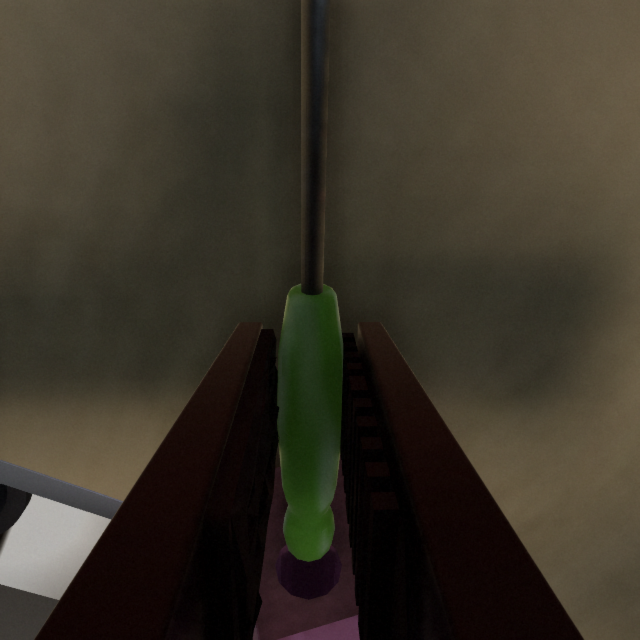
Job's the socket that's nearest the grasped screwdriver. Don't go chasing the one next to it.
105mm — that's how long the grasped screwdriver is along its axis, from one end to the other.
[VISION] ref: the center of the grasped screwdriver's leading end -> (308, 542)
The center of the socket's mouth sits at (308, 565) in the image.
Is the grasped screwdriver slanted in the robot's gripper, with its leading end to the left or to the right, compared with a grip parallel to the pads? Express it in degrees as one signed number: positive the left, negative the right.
1
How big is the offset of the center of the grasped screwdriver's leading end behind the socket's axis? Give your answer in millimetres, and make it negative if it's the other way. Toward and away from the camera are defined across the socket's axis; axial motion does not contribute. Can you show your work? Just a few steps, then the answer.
Leading end at (308, 542), socket at (308, 565)
Gap along the axis ≈ 0.3 mm
Pushed straight in, it lands at (308, 543)
Its miss has a component of 21.9 px away from the viewer
Scale that way ≈ 4.77 px/mm
Offset = 21.9 / 4.77 = 4.6 mm
Answer: 4.6
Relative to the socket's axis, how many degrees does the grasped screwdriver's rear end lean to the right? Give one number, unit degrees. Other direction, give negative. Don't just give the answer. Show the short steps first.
Leading end at (308, 542)
50 mm back along its center line: (312, 327)
If it were straight, that would be at (316, 328)
The difference has a component of 4.9 px to the left
At about 6.78 px/mm, that's 4.9 / 6.78 = 0.7 mm
Its rear end leans asin(0.7 / 50) = 1° that way, so its leading end points to the right
Answer: -1
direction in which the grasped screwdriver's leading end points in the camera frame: [-0.02, 0.88, 0.48]
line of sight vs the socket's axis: 32°
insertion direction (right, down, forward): [-0.04, 0.87, 0.49]
